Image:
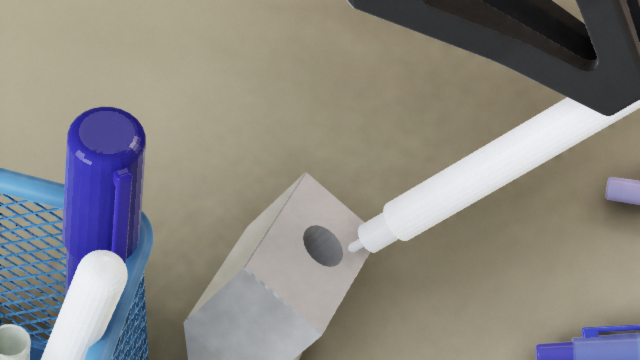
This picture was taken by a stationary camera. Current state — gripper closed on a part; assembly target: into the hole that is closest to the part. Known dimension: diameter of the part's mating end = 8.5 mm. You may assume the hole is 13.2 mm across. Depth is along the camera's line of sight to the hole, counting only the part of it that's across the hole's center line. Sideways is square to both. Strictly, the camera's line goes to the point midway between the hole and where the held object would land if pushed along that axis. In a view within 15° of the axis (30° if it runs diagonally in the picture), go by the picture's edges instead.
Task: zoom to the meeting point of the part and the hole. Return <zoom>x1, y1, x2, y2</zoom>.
<zoom>290, 160, 460, 330</zoom>
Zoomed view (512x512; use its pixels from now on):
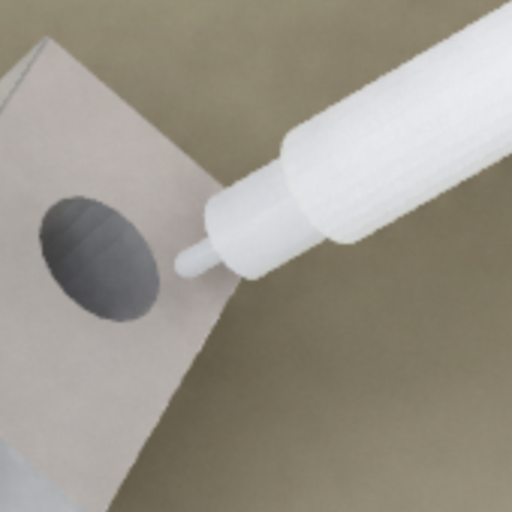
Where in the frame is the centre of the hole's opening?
(99, 259)
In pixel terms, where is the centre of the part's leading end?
(177, 270)
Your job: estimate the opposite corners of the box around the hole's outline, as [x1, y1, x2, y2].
[39, 197, 159, 321]
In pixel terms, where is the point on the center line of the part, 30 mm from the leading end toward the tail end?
(423, 128)
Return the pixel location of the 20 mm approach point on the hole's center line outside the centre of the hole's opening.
(222, 149)
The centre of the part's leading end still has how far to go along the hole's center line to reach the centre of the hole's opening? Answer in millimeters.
2 mm
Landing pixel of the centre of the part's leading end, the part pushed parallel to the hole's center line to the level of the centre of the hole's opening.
(165, 281)
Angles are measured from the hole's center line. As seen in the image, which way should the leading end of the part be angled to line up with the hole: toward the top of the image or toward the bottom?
bottom
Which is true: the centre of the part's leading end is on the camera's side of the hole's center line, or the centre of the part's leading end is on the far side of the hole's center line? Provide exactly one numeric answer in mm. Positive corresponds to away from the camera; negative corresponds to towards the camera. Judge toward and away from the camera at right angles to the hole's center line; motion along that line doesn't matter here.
5
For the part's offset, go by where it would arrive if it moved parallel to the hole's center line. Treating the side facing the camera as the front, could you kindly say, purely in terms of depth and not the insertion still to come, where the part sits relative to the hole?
Behind it
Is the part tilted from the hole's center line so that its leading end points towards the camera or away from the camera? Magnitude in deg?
Towards, 10.0 degrees
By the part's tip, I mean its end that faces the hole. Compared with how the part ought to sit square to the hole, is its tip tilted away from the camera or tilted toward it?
Toward it
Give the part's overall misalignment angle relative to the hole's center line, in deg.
13.9 degrees
